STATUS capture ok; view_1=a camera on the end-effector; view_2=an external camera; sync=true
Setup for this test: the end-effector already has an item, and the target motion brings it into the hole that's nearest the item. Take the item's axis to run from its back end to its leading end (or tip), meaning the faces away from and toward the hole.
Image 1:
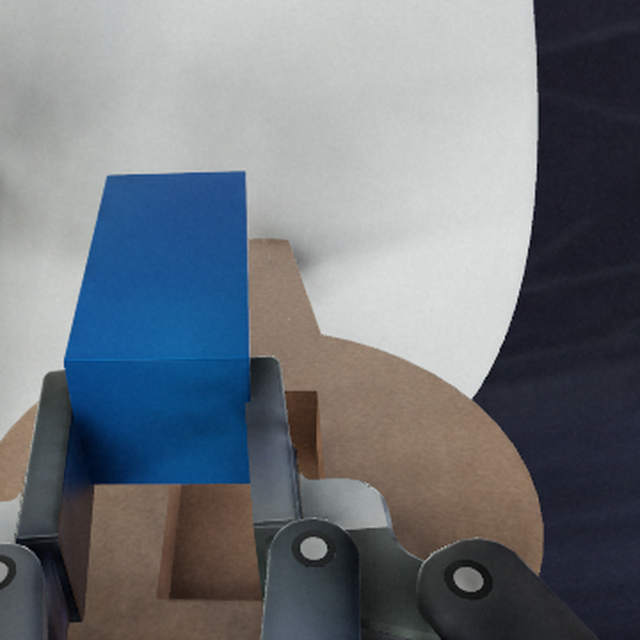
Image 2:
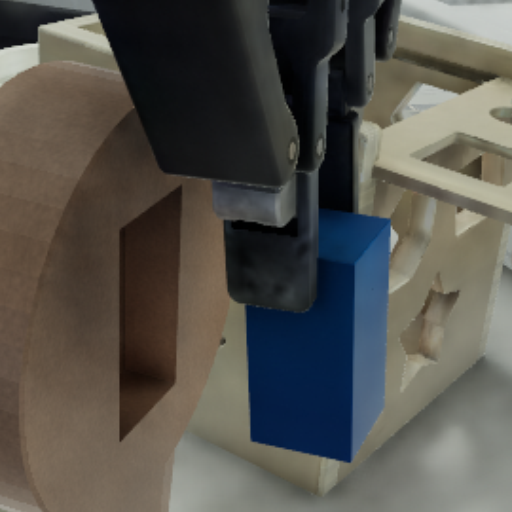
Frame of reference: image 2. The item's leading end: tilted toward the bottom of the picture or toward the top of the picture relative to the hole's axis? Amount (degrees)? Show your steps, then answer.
Leading end at (268, 323)
20 mm back along its center line: (338, 336)
If it were straight, that would be at (338, 342)
The difference has a component of 5.7 px toward the top of the picture
At about 3.78 px/mm, that's 5.7 / 3.78 = 1.5 mm
Its back end leans asin(1.5 / 20) = 4° that way, so its leading end points toward the bottom of the picture
Answer: Down, 4°

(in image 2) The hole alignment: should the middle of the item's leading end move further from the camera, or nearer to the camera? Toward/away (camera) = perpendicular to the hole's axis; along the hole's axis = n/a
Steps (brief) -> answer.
Image 2: leading end at (268, 323), hole at (150, 314)
Image 1: leading end at (177, 372), hole at (247, 481)
Let g be the gap along the axis, d the offset away from image 2's camera, and s the offset downward in image 2
s ≈ -6.0 mm
In image 2 it looks 30.6 mm out along the axis: 0.92 g + 0.4 d = 30.6
In image 1 it looks -13.1 mm across the axis (right is positive): -0.83 d + 0.56 s = -13.1
Solving: g = 28.2 mm, d = 11.7 mm
Answer: Nearer

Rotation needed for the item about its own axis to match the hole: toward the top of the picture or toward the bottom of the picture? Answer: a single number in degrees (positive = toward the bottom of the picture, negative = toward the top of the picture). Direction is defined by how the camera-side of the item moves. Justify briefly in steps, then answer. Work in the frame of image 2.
Across its leading end, its midline runs from (265, 222) to (270, 414)
Matched to the hole, that would run from (266, 221) to (270, 415)
So it's rolled about 1° toward the bottom of the picture
Answer: -1

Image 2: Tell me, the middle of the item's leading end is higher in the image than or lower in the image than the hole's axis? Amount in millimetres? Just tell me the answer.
Higher, 6.0 mm

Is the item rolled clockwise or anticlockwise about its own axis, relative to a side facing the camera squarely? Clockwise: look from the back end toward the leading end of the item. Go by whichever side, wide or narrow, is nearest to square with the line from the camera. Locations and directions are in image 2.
Anticlockwise

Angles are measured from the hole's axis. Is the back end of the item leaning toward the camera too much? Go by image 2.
Yes

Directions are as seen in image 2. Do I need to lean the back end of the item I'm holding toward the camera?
No.
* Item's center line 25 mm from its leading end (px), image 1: (168, 270)
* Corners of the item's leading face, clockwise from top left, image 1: (120, 286), (248, 283), (252, 485), (85, 486)
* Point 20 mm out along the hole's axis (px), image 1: (244, 407)
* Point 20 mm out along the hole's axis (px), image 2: (219, 333)
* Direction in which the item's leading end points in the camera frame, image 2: [-0.95, -0.18, 0.27]
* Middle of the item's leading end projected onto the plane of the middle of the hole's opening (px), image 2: (173, 297)
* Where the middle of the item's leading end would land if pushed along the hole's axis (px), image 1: (186, 477)
